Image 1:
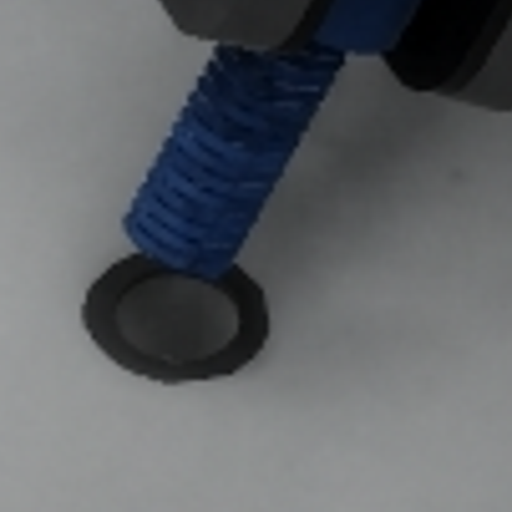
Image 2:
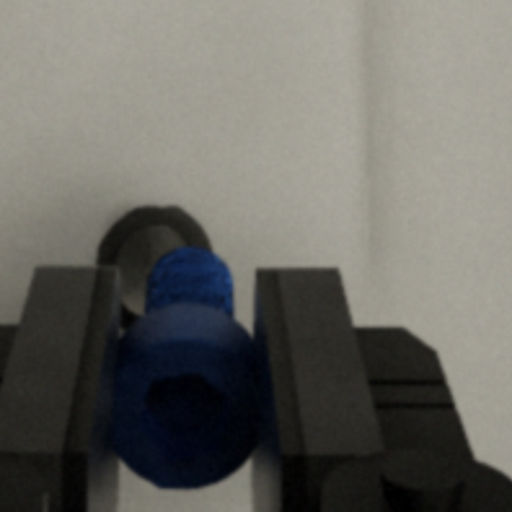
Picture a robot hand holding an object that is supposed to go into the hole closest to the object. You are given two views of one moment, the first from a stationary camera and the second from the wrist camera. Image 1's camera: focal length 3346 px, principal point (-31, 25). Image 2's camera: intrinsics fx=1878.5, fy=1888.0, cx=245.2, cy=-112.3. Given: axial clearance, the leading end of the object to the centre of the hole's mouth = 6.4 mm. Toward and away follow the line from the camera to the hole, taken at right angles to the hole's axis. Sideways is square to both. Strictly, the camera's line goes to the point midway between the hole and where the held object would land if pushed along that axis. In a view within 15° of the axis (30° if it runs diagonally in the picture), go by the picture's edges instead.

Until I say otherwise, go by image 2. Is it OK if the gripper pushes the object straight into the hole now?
Not yet. Tilt the object's rear end 19 deg up in the image and 22 deg farther from the camera, pivoting on its leading end. Move the object 1 mm closer to the camera. Then push it straight in.
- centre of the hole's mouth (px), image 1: (177, 313)
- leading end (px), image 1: (173, 248)
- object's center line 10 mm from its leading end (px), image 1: (237, 130)
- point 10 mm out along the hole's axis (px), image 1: (184, 216)
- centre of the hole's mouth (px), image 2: (155, 271)
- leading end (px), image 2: (189, 286)
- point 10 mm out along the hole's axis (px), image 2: (203, 287)
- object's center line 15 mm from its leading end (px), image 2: (189, 348)
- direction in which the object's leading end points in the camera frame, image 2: [-0.03, -0.15, 0.99]
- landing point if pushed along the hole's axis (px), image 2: (159, 275)
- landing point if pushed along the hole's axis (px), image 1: (169, 309)
